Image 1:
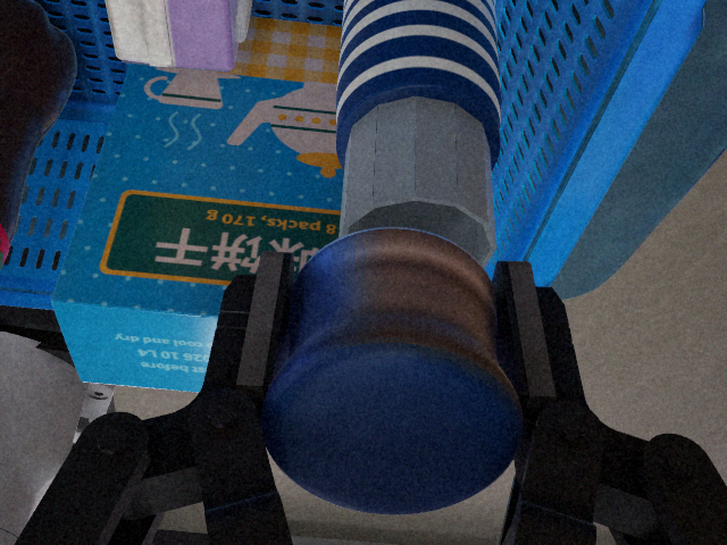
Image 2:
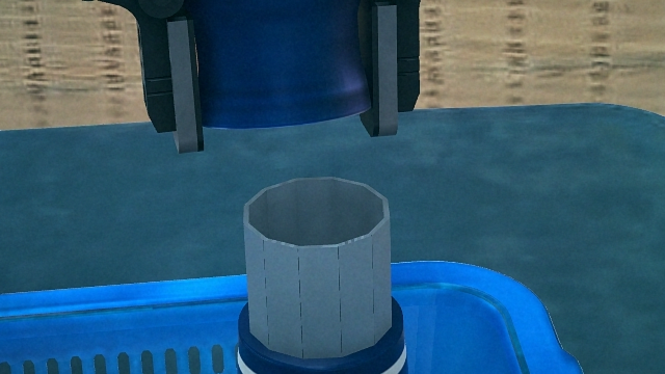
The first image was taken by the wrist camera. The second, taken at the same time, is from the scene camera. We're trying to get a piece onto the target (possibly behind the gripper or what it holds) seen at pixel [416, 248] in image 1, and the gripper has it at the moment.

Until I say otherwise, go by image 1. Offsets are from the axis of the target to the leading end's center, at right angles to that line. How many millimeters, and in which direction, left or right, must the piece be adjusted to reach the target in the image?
5.5 mm, right
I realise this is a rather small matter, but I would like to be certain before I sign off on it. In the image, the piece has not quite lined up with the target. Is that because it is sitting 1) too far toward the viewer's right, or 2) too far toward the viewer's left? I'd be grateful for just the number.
2
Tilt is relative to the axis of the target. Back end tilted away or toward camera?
toward
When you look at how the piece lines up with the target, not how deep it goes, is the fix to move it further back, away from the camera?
Yes
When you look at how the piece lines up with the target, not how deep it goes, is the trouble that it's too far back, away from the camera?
No
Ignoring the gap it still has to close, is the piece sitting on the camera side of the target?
Yes
